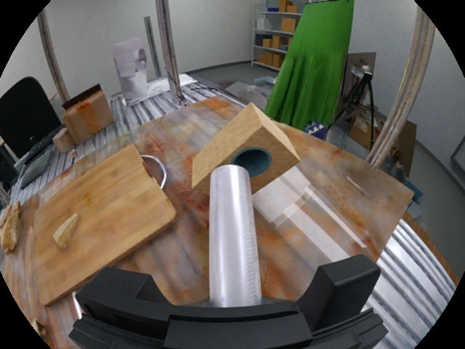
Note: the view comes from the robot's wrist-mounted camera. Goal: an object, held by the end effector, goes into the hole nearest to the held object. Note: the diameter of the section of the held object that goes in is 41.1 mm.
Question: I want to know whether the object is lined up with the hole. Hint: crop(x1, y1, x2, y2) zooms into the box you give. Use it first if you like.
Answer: crop(80, 129, 300, 349)
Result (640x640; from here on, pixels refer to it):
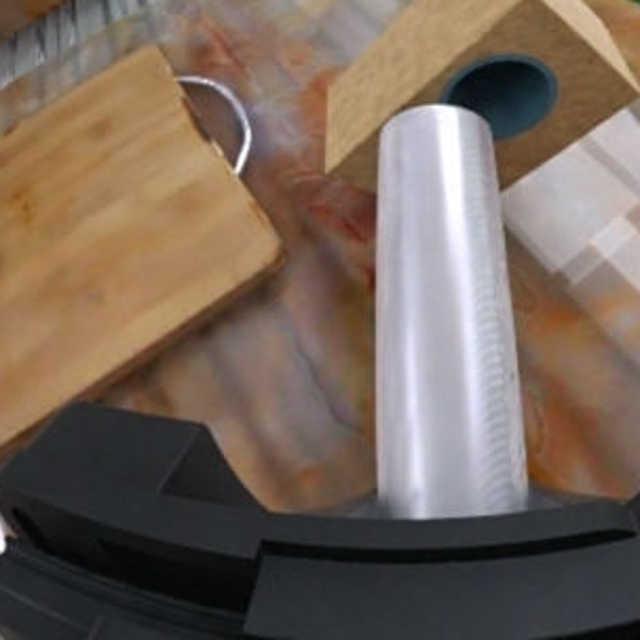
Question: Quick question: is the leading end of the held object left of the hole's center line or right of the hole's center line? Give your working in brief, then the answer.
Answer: Leading end at [435, 138], hole at [499, 100]
Gap along the axis ≈ 16.3 mm
Pushed straight in, it lands at [430, 106]
Its miss has a component of 68.5 px left
Scale that way ≈ 2.56 px/mm
Offset = 68.5 / 2.56 = 26.8 mm
Final answer: left
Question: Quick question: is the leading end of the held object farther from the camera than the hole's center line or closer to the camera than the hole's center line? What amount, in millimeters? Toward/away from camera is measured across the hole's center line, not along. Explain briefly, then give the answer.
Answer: Leading end at [435, 138], hole at [499, 100]
Gap along the axis ≈ 16.3 mm
Pushed straight in, it lands at [430, 106]
Its miss has a component of 9.1 px closer to the camera
Scale that way ≈ 1.77 px/mm
Offset = 9.1 / 1.77 = 5.1 mm
Final answer: closer, 5.1 mm
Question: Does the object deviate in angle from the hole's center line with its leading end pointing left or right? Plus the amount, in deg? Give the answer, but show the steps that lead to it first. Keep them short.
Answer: Leading end at [435, 138]
50 mm back along its center line: [441, 267]
If it were straight, that would be at [454, 260]
The difference has a component of 15.7 px left
At about 3.18 px/mm, that's 15.7 / 3.18 = 4.9 mm
Its tail end leans asin(4.9 / 50) = 6° that way, so its leading end points right
Final answer: right, 6 degrees
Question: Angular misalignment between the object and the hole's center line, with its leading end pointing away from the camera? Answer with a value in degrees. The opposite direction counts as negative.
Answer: -5
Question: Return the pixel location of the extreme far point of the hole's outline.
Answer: [504, 134]
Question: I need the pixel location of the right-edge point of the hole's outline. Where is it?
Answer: [550, 89]
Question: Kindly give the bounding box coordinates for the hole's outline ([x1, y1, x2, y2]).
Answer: [446, 60, 550, 136]
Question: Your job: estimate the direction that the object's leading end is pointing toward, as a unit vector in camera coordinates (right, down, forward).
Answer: [-0.05, -0.81, 0.58]
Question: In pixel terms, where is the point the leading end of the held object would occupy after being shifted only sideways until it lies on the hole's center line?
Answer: [508, 131]
